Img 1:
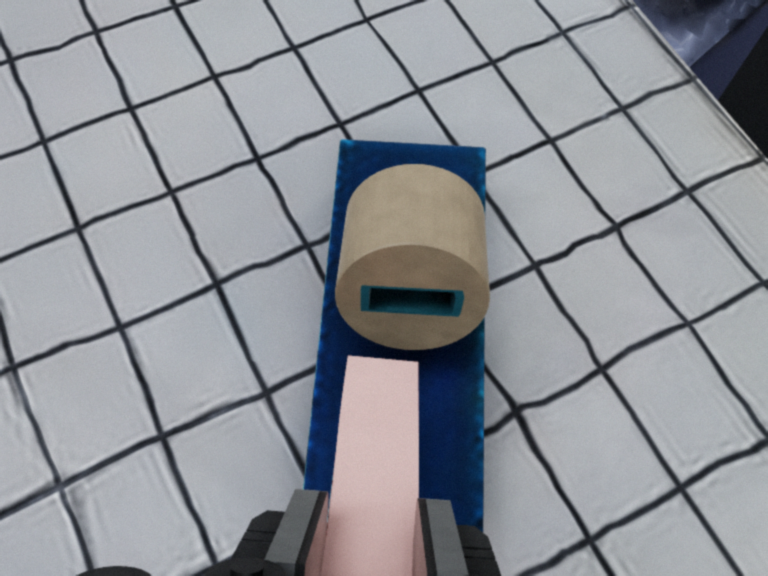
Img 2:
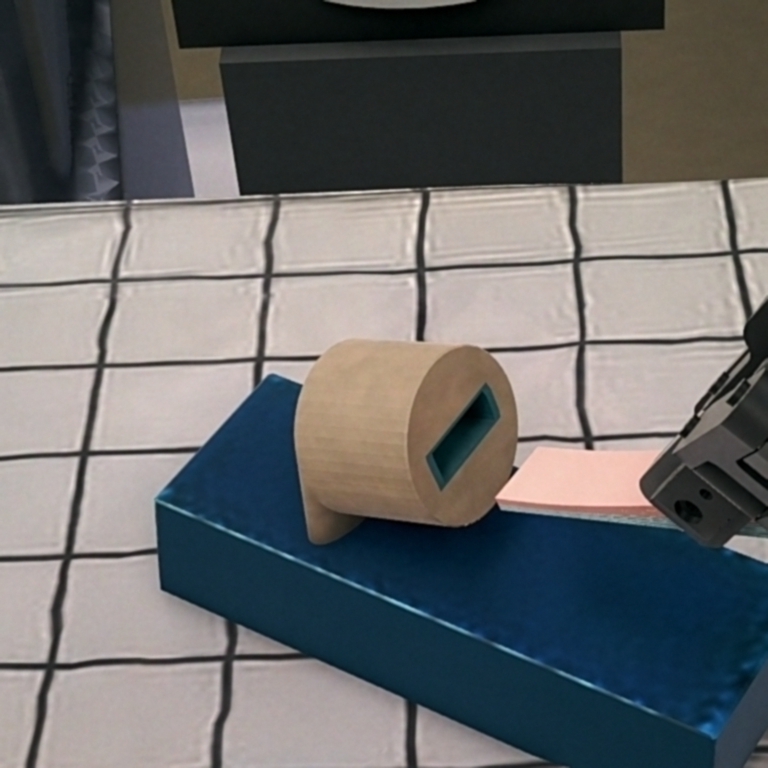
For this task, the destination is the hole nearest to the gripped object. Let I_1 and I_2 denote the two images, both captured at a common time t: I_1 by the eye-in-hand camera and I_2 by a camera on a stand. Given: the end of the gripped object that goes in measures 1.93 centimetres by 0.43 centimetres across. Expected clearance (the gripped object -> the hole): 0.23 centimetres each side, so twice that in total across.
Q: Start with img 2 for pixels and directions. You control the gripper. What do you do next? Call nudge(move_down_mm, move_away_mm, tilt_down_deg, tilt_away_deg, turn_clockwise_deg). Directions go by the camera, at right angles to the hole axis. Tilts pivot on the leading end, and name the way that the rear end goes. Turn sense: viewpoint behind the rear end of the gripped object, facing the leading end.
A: nudge(-8.6, 1.4, 3, 3, -1)
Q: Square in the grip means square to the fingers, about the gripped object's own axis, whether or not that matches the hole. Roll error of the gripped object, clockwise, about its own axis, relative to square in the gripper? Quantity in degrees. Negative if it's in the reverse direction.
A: 0.0
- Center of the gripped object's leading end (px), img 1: (383, 362)
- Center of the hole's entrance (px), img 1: (411, 301)
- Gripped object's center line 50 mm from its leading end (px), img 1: (370, 534)
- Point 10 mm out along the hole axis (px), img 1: (410, 328)
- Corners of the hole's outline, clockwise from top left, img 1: (369, 287), (456, 292), (453, 314), (368, 309)
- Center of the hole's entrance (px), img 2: (464, 435)
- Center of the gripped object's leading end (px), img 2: (519, 478)
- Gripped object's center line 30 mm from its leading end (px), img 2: (625, 482)
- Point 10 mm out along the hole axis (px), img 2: (498, 438)
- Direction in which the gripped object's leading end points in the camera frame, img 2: [-0.74, 0.00, 0.68]
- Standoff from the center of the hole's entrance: 18.1 mm
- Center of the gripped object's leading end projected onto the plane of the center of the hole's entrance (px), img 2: (457, 471)
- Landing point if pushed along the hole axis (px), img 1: (386, 312)
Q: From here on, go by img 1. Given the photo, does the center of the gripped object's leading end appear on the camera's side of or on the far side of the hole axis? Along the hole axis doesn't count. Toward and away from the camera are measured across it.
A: Far side
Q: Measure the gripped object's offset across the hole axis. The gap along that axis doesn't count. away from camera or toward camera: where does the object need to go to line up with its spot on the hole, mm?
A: toward camera, 5.3 mm
